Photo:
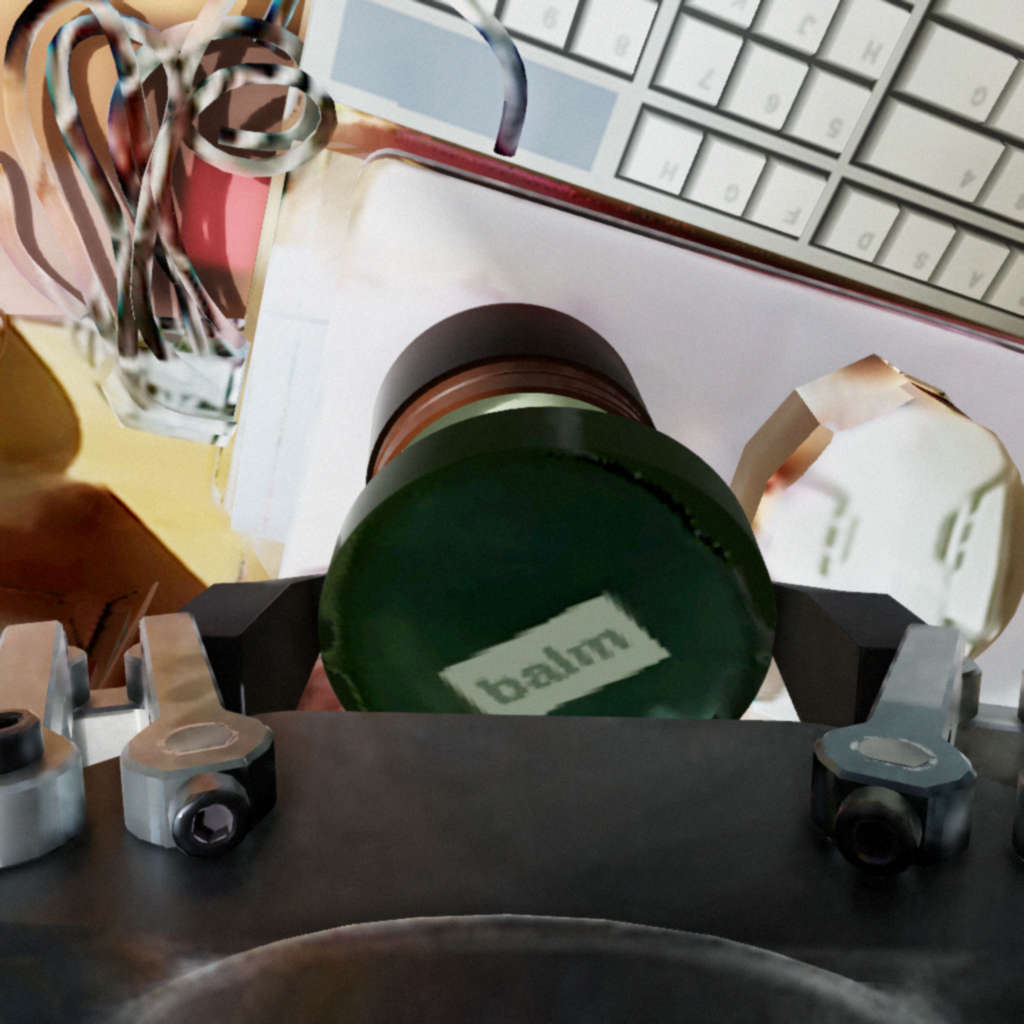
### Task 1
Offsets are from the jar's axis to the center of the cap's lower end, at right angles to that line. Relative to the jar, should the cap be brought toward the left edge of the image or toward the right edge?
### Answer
It should be brought toward the left edge.
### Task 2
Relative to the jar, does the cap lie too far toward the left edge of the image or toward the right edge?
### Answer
It lies too far toward the right edge.
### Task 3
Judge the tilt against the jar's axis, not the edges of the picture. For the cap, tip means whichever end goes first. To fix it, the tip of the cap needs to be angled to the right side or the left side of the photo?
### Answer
It needs to be angled to the left side.
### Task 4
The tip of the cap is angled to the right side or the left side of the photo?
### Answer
It is angled to the right side.
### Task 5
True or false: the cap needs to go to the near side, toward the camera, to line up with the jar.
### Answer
False
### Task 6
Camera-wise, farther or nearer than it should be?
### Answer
Nearer
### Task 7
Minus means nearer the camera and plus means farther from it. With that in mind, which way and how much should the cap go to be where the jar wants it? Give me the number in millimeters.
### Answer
+12 mm
